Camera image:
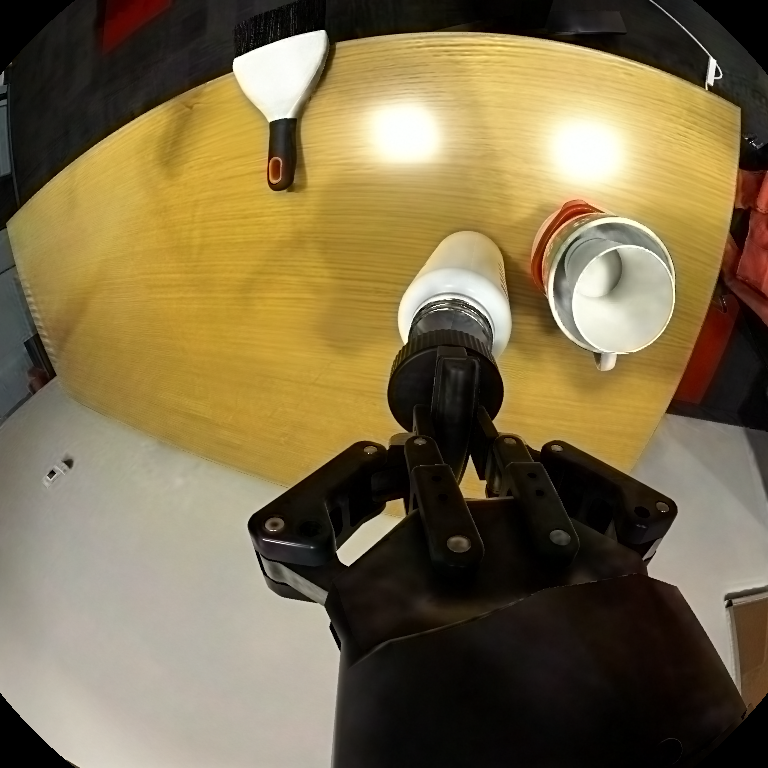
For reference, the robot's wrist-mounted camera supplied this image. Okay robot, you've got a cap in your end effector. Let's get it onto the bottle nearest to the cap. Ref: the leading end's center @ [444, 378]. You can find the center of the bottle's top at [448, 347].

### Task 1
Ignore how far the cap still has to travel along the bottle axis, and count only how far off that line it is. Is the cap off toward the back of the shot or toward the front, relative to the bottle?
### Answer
Toward the back

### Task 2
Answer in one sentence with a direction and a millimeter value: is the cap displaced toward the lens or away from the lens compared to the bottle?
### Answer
It is displaced 6.4 mm away from the lens.

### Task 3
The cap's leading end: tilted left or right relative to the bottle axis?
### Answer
Left

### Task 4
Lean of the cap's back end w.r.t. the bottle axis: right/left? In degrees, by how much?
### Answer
Right, 10°

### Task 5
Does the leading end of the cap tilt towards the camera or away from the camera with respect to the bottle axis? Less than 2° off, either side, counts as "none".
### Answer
Away

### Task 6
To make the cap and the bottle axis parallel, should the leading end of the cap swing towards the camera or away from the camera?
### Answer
Towards

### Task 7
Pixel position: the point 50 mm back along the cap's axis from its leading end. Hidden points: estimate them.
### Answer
[448, 429]

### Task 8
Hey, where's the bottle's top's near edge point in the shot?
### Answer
[458, 308]

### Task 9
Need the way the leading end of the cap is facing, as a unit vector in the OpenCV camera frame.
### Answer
[0.10, -0.54, 0.84]

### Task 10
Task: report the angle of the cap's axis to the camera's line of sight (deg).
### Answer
32°

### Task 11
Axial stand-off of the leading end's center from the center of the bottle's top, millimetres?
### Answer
28.7 mm

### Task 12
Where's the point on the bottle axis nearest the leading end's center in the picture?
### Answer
[442, 368]

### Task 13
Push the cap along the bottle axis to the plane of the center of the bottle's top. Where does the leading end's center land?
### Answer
[449, 356]

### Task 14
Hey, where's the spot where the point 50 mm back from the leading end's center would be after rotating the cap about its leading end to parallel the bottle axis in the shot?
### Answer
[430, 431]
